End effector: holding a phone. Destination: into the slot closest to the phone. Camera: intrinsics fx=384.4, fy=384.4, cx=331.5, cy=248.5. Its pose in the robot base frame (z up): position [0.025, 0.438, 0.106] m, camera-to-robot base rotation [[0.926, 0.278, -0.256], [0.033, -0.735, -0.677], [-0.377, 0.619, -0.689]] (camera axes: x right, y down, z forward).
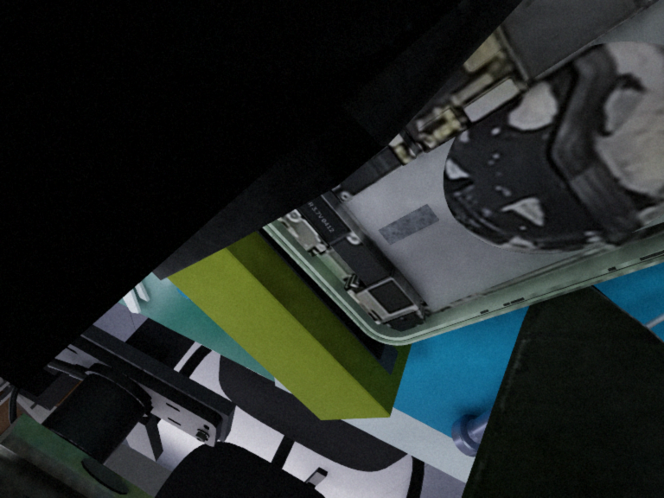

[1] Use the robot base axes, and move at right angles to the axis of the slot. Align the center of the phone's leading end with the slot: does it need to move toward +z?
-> no

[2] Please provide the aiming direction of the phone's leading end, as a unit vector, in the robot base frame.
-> [-0.70, -0.71, 0.13]

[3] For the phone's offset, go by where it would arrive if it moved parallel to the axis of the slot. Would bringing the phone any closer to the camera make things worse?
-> Yes

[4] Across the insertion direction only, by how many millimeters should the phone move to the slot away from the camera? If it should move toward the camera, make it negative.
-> +1.6 mm

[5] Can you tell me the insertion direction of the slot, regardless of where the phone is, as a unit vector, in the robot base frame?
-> [-0.71, -0.70, 0.00]

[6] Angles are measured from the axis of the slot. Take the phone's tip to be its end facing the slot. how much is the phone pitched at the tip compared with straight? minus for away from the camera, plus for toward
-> +6°

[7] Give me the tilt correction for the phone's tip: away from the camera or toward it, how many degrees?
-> Away from the camera, 6°

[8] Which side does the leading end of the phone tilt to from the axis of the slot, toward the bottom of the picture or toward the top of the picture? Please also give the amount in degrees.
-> down, 4°

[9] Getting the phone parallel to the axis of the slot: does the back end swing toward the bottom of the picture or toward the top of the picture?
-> down

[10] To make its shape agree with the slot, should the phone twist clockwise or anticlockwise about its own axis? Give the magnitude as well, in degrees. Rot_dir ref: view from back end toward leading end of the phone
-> clockwise, 1°

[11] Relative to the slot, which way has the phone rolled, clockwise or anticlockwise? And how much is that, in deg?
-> anticlockwise, 1°

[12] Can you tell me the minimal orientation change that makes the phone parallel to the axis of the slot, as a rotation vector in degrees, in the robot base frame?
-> [5, -5, -1]
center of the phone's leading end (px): [317, 274]
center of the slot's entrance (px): [318, 280]
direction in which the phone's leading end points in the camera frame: [-0.72, 0.40, 0.57]
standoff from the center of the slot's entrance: 2.2 mm
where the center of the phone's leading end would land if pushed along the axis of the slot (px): [312, 276]
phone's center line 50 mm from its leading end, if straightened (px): [457, 215]
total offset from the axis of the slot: 2.4 mm
